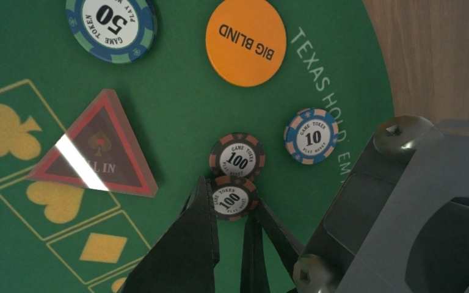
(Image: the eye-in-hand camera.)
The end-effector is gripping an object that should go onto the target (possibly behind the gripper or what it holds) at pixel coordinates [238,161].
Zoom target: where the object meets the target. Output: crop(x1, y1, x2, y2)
crop(110, 83, 320, 293)
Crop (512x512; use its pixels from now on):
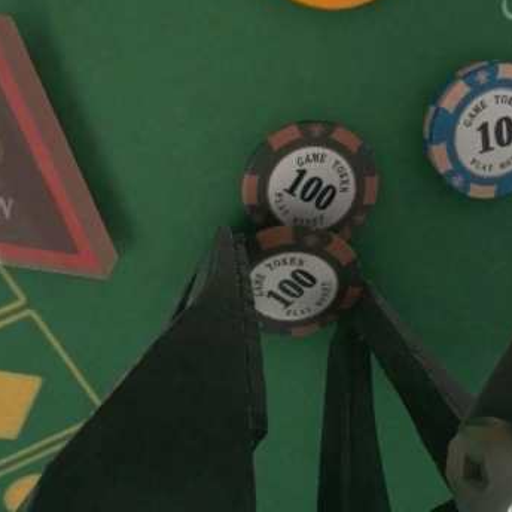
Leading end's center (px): (291, 279)
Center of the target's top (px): (312, 190)
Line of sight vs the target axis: 22°
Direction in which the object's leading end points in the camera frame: [-0.08, -0.47, 0.88]
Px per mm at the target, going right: 3.5
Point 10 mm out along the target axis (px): (319, 203)
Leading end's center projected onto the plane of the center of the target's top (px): (288, 269)
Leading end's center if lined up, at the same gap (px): (316, 197)
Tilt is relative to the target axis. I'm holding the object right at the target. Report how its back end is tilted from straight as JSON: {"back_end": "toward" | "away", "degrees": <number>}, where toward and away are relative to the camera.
{"back_end": "away", "degrees": 11}
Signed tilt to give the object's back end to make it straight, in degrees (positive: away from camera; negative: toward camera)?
-11°
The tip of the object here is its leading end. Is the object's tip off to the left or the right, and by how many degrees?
The right, 9°
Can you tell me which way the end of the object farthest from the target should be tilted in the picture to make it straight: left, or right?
Right
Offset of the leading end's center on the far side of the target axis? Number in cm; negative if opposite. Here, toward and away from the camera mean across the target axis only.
2.09
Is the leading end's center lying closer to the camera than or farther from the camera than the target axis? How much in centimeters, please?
2.09 cm farther
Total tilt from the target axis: 14°
